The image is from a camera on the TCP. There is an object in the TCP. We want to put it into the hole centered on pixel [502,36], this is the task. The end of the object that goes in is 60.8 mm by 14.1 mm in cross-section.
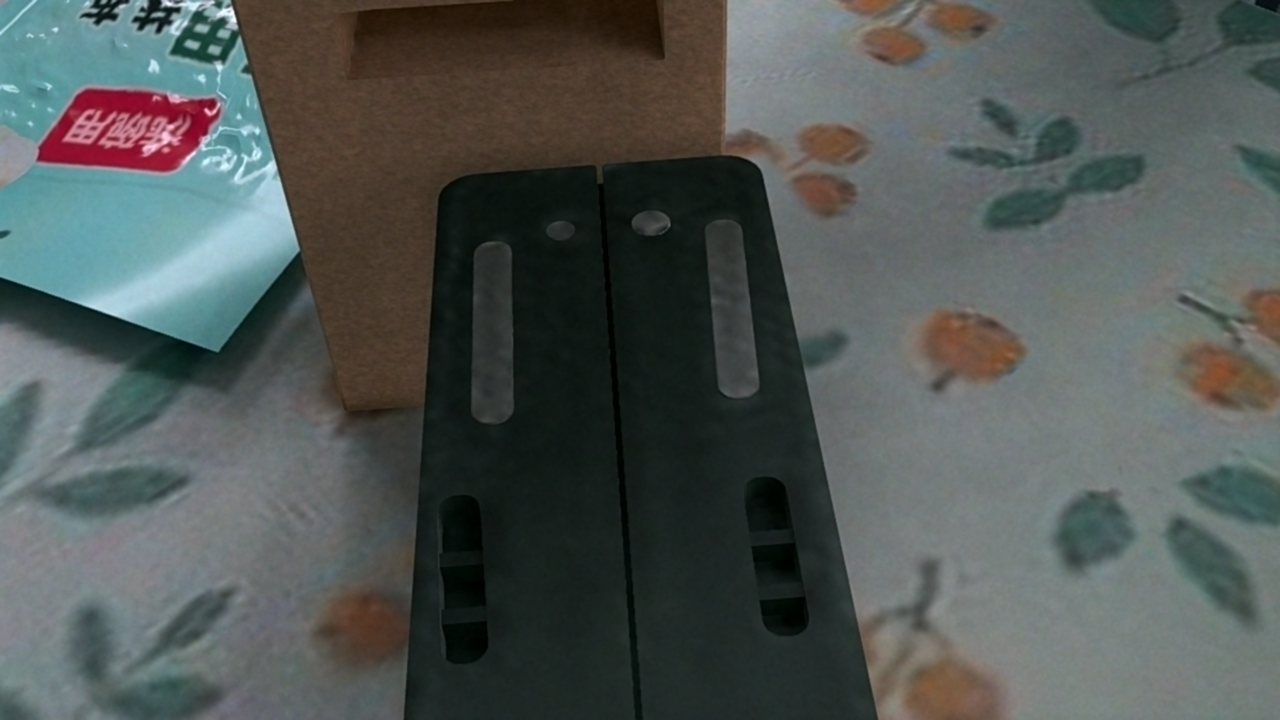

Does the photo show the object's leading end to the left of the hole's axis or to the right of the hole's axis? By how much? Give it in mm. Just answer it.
Right, 17.9 mm
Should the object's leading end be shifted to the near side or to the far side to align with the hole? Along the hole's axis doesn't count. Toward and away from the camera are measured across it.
Near side
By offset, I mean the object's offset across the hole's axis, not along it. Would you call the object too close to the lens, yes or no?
No
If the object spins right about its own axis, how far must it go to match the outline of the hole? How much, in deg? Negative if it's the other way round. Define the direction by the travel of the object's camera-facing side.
1
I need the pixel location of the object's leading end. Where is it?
[601, 192]
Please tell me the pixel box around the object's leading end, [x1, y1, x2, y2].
[454, 153, 743, 230]
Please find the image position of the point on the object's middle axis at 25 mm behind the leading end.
[607, 278]
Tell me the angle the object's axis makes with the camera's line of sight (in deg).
38°
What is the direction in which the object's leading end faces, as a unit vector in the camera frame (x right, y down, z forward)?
[-0.07, -0.71, 0.70]
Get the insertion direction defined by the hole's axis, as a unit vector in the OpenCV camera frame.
[-0.07, -0.71, 0.71]
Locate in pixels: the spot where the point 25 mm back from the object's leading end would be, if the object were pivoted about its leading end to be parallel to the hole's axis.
[607, 277]
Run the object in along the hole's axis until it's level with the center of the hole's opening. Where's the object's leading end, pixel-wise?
[597, 140]
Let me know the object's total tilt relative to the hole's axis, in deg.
0°
